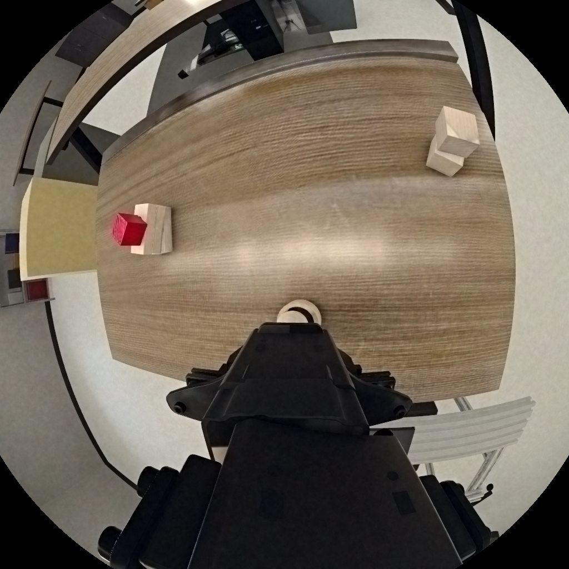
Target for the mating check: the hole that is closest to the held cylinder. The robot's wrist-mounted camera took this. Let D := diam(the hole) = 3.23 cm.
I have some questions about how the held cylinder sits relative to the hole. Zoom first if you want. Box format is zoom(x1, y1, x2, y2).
zoom(230, 290, 330, 390)
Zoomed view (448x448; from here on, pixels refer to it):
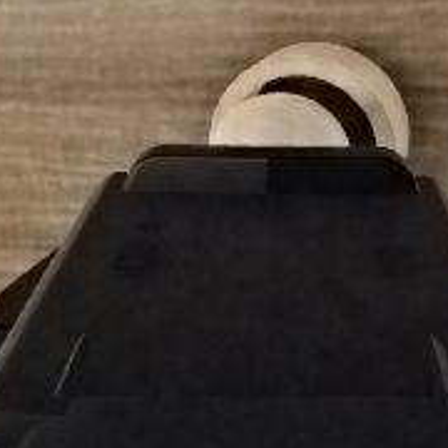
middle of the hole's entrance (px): x=301, y=151
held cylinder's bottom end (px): x=279, y=162
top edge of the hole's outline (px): x=302, y=75
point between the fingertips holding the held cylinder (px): x=276, y=287
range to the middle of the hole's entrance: 21.6 cm
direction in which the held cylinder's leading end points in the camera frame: [0.04, -0.10, 0.99]
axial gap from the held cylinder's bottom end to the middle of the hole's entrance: 7.2 mm
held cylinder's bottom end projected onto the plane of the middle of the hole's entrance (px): x=288, y=152
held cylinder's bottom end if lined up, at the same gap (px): x=292, y=160
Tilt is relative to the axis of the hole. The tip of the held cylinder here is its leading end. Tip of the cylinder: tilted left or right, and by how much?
Left by 16°
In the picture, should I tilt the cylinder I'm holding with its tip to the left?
No
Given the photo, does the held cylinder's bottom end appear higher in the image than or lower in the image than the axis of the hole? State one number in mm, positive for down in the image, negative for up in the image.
+0.6
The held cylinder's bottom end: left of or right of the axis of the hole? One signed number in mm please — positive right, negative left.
-2.7
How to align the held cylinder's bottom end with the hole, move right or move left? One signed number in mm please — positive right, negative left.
+2.7
